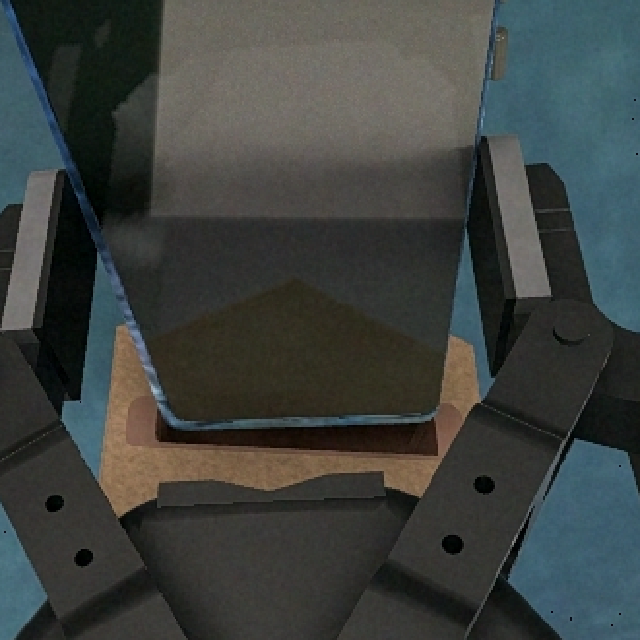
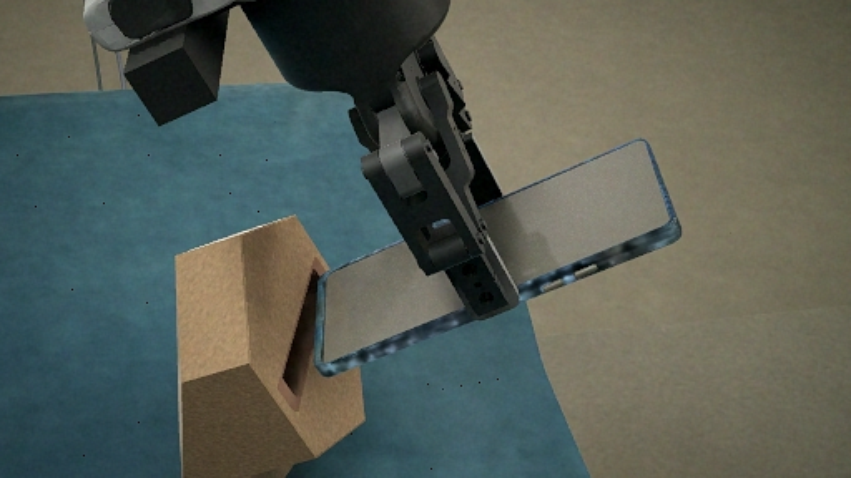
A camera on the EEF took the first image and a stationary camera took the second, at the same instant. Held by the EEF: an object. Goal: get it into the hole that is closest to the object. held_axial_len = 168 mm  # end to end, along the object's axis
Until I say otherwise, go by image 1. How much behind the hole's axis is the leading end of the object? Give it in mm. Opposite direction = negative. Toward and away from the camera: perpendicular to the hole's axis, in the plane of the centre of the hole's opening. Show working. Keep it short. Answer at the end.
Image 1: leading end at (299, 414), hole at (297, 424)
Image 2: leading end at (318, 326), hole at (306, 331)
Let g be the gap along the axis, d the offset away from image 1's camera, and s the offset to the right in image 1
s ≈ 0.0 mm
In image 1 it looks 2.8 mm out along the axis: 0.5 g + 0.87 d = 2.8
In image 2 it looks 6.0 mm out along the axis: 0.9 g + 0.19 d - 0.4 s = 6.0
Solving: g = 6.8 mm, d = -0.7 mm
=> -0.7
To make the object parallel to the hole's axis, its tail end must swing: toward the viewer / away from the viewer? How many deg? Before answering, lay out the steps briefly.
Leading end at (299, 414)
50 mm back along its center line: (286, 301)
If it were straight, that would be at (323, 300)
The difference has a component of 6.2 px toward the viewer
At about 3.66 px/mm, that's 6.2 / 3.66 = 1.7 mm
Its tail end leans asin(1.7 / 50) = 2° that way, so its leading end points away from the viewer
=> away, 2°
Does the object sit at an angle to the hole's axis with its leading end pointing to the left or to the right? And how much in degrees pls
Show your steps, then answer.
Leading end at (299, 414)
50 mm back along its center line: (286, 301)
If it were straight, that would be at (323, 300)
The difference has a component of 36.2 px to the left
At about 4.59 px/mm, that's 36.2 / 4.59 = 7.9 mm
Its tail end leans asin(7.9 / 50) = 9° that way, so its leading end points to the right
=> right, 9°
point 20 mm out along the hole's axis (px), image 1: (305, 386)
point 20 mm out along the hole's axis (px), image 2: (344, 320)
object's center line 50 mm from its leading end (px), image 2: (418, 285)
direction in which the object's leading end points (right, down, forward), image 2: [-0.90, 0.38, 0.23]
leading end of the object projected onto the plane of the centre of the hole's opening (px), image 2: (305, 330)
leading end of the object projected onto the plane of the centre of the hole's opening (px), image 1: (297, 426)
